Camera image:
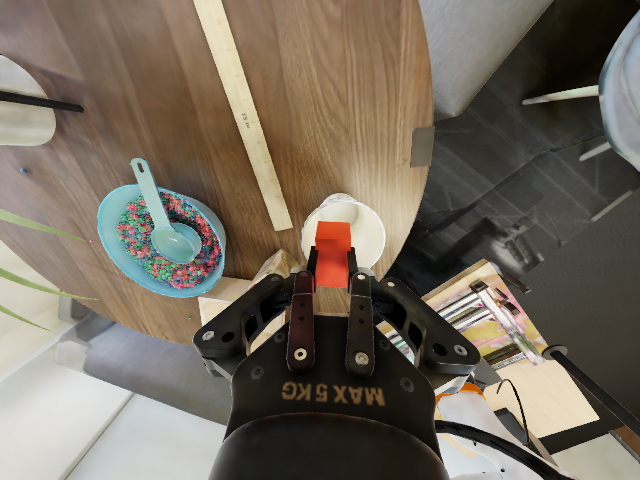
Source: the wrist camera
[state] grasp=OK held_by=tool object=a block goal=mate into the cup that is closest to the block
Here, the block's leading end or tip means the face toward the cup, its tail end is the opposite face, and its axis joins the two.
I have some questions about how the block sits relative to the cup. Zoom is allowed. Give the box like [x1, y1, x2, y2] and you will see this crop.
[220, 170, 410, 360]
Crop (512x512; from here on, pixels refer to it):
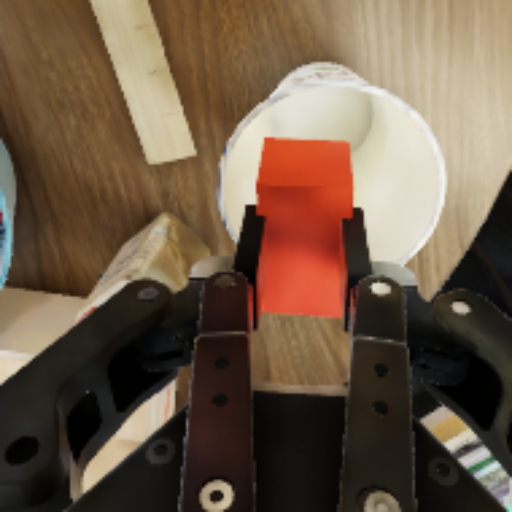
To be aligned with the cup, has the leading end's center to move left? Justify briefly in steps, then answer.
Leading end at (305, 204), cup at (329, 193)
Gap along the axis ≈ 9.1 mm
Pushed straight in, it lands at (305, 194)
Its miss has a component of 24.6 px left
Scale that way ≈ 2.6 px/mm
Offset = 24.6 / 2.6 = 9.5 mm
Answer: no
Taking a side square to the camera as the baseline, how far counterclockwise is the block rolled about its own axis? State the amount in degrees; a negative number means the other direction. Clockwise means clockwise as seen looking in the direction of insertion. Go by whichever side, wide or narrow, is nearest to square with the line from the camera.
1
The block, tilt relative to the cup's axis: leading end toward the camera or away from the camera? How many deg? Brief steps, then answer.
If it were straight, the block would be seen about 26° from end-on
It's seen about 37° from end-on
Its tail end leans 37 - 26 = 11° away from the camera, so its leading end points toward the camera
Answer: toward, 11°
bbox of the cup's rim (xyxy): [223, 87, 439, 283]
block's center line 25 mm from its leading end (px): (304, 249)
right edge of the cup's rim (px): (440, 187)
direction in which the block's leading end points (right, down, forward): [0.07, -0.57, 0.82]
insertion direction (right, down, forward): [0.06, -0.40, 0.91]
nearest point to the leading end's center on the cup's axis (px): (331, 203)
